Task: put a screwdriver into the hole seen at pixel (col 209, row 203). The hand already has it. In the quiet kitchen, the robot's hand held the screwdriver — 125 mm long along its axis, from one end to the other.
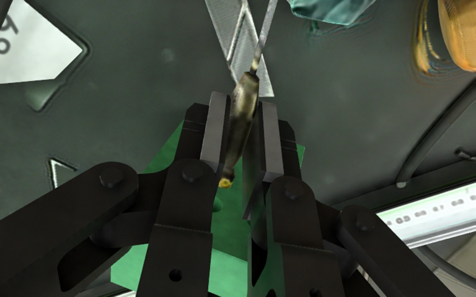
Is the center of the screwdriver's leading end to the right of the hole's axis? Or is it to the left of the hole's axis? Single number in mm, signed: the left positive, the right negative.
-2.1

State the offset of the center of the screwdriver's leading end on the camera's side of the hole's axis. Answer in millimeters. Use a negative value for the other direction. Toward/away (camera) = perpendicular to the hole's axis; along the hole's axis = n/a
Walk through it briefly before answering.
Leading end at x=220, y=182, hole at x=209, y=203
Gap along the axis ≈ 4.9 mm
Pushed straight in, it lands at x=218, y=190
Its miss has a component of 13.9 px further from the camera
Scale that way ≈ 1.78 px/mm
Offset = 13.9 / 1.78 = 7.8 mm
Final answer: -7.8

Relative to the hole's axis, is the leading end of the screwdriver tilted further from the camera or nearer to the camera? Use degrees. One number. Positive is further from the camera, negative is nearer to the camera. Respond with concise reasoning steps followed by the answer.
Leading end at x=220, y=182
50 mm back along its center line: x=251, y=76
If it were straight, that would be at x=251, y=74
The difference has a component of 2.4 px nearer to the camera
At about 1.39 px/mm, that's 2.4 / 1.39 = 1.7 mm
Its rear end leans asin(1.7 / 50) = 2° that way, so its leading end points further from the camera
Final answer: 2

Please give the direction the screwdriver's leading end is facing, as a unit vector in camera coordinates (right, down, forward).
[-0.22, 0.74, 0.64]

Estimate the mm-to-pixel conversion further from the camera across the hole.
1.9

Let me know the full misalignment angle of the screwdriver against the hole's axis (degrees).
2°
